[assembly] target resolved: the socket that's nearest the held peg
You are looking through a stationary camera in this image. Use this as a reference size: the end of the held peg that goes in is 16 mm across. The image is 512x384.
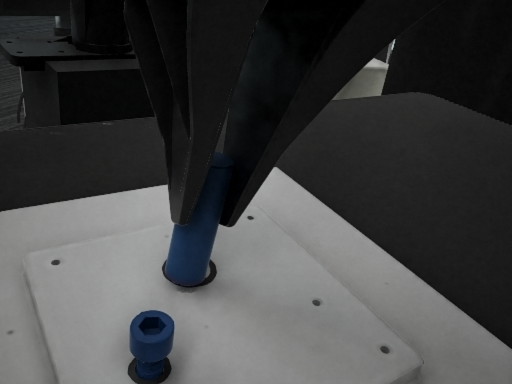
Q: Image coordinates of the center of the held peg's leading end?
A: (185, 273)
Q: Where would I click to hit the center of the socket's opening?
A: (189, 268)
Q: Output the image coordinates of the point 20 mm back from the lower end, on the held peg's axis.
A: (194, 230)
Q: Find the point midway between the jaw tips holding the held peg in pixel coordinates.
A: (204, 224)
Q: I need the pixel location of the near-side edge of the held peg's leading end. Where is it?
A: (183, 286)
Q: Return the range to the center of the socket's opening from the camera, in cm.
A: 18.6 cm
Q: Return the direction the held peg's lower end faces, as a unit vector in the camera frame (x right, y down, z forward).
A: [-0.25, 0.88, 0.39]
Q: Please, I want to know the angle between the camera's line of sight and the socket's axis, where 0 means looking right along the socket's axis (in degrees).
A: 50
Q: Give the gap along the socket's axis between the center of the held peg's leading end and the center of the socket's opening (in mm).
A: 2.0
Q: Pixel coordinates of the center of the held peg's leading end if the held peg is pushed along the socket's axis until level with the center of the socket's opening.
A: (184, 277)
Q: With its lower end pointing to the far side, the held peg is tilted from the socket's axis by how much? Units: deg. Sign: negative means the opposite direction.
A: -5
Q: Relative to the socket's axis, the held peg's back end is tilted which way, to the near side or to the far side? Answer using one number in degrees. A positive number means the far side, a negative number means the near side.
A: 5
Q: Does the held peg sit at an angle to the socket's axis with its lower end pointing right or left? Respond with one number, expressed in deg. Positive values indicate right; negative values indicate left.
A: -6
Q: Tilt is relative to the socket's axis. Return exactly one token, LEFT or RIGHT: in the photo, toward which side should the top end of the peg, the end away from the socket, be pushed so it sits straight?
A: LEFT
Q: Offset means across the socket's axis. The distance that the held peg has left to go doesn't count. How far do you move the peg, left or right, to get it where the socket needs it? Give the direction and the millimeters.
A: 1.5 mm right
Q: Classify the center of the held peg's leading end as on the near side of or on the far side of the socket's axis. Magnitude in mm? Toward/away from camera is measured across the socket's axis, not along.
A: 5.7 mm to the near side
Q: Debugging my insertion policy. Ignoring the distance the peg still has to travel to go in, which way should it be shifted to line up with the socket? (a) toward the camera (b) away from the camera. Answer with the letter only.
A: b
